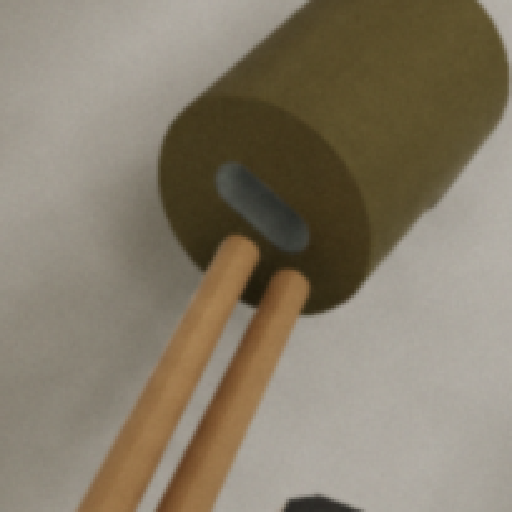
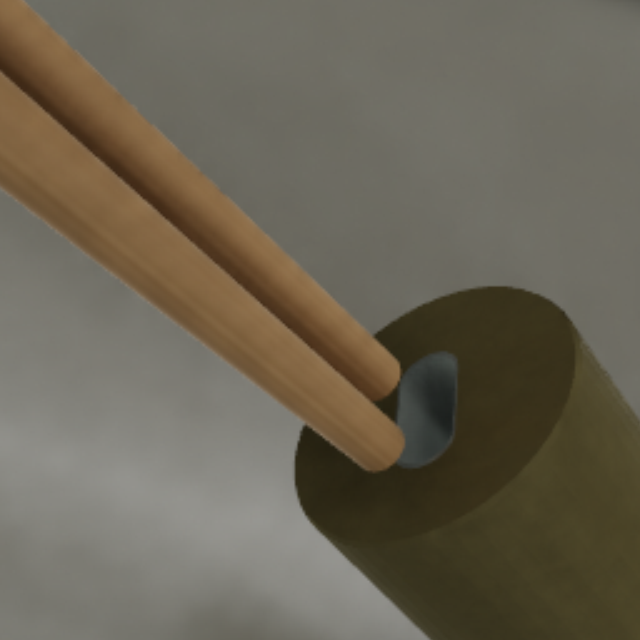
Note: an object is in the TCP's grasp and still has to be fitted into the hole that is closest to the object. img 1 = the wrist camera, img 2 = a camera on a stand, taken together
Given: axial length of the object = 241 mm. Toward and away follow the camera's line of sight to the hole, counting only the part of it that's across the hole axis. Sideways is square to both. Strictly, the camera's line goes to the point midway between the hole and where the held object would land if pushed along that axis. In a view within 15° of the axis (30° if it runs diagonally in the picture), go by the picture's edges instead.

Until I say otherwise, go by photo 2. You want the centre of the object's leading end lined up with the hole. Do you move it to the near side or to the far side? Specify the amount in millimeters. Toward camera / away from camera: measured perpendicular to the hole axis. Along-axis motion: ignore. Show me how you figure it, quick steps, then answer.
Photo 2: leading end at [384, 417], hole at [425, 408]
Photo 1: leading end at [268, 262], hole at [261, 208]
Let g be the gap along the axis, d the offset away from photo 2's camera, and s the offset to the right in photo 2
s ≈ -3.4 mm
In photo 2 it looks 1.7 mm out along the axis: 0.78 g + 0.62 d + 0.01 s = 1.7
In photo 1 it looks 5.2 mm across the axis (right is positive): -0.8 d - 0.6 s = 5.2
Solving: g = 5.4 mm, d = -4.0 mm
So: Far side, 4.0 mm
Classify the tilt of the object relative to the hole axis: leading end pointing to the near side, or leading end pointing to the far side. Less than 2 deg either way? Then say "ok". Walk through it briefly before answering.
If it were straight, the object would be seen about 53° from end-on
It's seen about 42° from end-on
Its tail end leans 53 - 42 = 11° to the near side, so its leading end points to the far side
So: Far side
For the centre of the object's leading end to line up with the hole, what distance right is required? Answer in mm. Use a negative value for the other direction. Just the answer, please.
3.4
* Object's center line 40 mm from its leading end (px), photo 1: [145, 509]
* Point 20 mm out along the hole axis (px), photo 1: [175, 295]
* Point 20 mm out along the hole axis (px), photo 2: [307, 269]
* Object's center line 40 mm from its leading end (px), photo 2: [88, 161]
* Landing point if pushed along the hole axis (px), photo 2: [415, 451]
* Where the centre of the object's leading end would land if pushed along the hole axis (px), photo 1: [289, 239]
